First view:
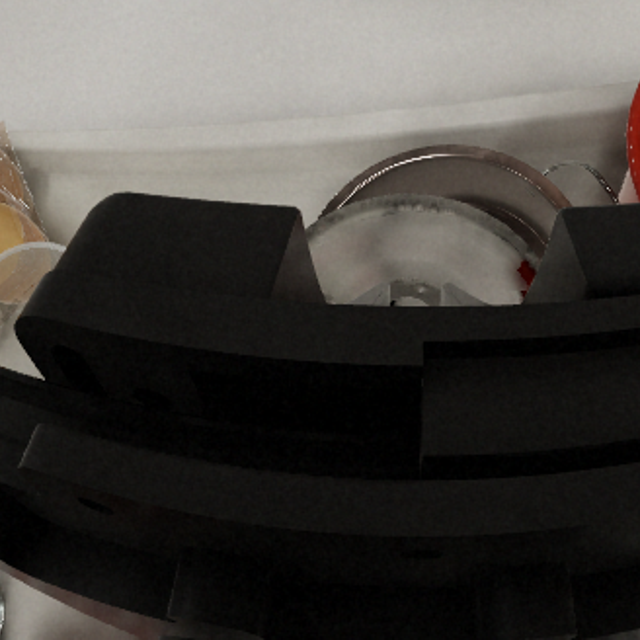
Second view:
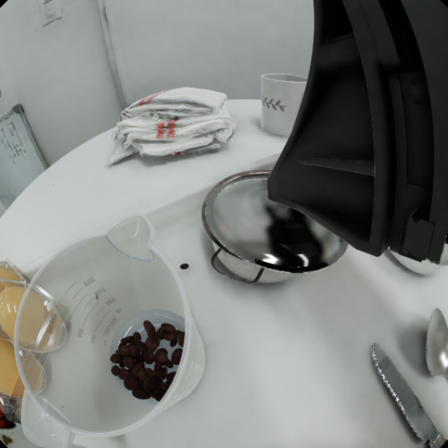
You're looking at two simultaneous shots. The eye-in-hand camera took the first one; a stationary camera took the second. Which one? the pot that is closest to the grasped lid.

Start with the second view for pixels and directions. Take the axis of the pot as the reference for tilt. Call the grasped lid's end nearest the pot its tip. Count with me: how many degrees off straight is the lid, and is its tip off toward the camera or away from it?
10 degrees, toward the camera.
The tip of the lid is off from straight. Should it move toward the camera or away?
away
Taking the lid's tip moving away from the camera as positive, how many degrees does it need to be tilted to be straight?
10°
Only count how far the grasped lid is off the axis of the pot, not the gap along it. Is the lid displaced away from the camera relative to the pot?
No
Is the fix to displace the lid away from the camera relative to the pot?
Yes
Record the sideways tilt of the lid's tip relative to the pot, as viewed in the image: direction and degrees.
Left, 5°
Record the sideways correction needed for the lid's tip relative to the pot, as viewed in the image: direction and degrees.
Right, 5°
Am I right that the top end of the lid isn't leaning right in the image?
No
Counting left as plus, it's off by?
-9 mm
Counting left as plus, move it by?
9 mm
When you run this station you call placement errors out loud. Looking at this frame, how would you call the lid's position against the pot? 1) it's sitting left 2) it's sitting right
2
